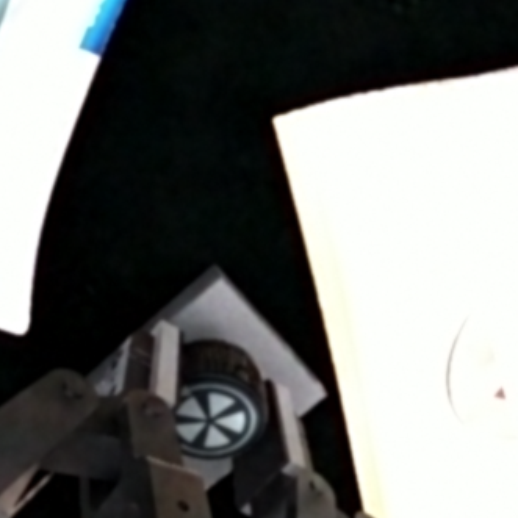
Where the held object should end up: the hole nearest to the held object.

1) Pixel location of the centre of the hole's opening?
(206, 391)
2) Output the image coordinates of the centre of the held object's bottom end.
(209, 385)
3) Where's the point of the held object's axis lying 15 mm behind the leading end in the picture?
(209, 418)
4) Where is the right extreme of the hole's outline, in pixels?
(261, 375)
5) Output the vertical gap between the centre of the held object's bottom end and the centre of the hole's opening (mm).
15.2 mm
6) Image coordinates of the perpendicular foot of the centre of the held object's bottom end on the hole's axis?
(212, 414)
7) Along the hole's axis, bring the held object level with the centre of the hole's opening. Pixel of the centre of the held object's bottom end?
(202, 363)
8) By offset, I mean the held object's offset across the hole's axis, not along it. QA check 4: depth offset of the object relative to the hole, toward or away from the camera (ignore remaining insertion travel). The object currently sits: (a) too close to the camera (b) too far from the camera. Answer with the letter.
a
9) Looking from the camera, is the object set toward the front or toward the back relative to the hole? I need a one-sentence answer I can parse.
It is set toward the front.
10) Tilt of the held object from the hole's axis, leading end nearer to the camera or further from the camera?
Nearer
